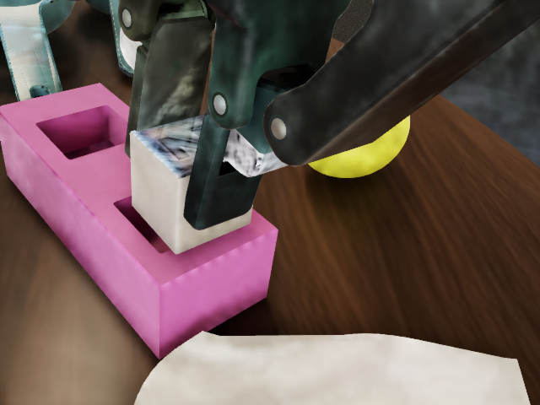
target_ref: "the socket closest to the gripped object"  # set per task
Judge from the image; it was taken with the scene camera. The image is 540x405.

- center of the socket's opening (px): (176, 210)
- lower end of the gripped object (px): (191, 215)
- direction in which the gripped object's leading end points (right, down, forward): [-0.14, 0.78, 0.61]
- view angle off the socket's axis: 51 degrees
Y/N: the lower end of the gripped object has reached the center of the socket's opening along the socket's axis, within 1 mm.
yes
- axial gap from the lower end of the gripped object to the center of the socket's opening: 0.8 mm
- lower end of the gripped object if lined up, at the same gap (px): (176, 208)
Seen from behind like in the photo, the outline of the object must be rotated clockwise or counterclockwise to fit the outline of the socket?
counterclockwise
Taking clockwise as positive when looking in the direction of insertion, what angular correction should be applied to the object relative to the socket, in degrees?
-2°
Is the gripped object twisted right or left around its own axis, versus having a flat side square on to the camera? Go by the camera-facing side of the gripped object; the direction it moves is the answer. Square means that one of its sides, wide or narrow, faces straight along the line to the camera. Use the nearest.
right
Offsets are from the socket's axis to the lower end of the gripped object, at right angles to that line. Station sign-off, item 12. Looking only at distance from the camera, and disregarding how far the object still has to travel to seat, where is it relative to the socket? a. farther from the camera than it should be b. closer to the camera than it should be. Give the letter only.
b
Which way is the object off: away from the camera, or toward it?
toward
